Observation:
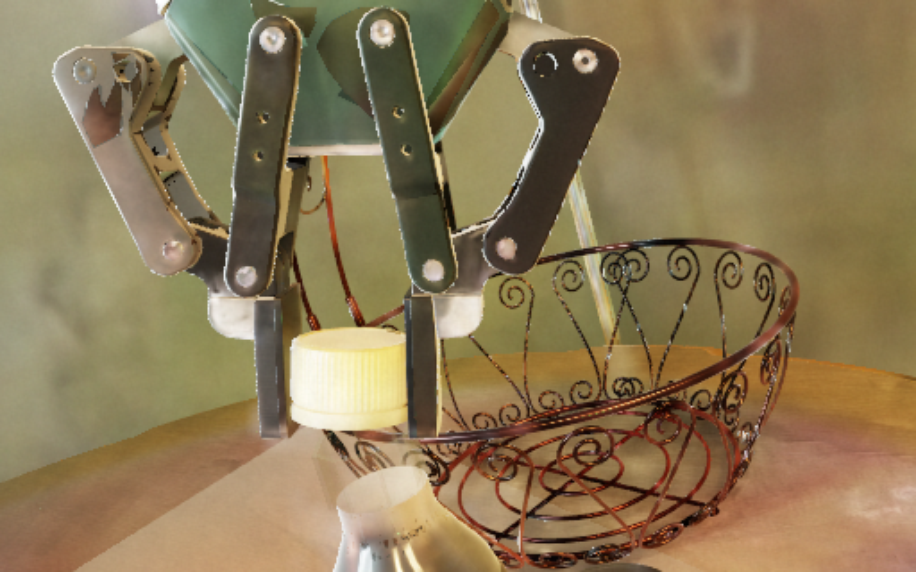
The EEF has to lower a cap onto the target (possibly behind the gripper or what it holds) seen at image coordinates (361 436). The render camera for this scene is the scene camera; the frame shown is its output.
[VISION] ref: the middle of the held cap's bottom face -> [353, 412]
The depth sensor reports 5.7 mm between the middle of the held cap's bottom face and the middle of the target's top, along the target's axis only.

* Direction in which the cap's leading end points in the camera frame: [-0.01, 0.99, 0.14]
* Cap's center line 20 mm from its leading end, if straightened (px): [331, 343]
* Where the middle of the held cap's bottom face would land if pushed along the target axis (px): [360, 432]

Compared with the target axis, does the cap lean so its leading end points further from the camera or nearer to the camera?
Nearer

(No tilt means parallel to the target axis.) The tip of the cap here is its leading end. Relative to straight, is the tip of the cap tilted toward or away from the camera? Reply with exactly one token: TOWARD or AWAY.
TOWARD

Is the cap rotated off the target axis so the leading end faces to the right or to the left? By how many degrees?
Left, 16.7°

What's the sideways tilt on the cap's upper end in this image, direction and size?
Right, 16.7°
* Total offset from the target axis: 3.5 mm
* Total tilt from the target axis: 17.1°
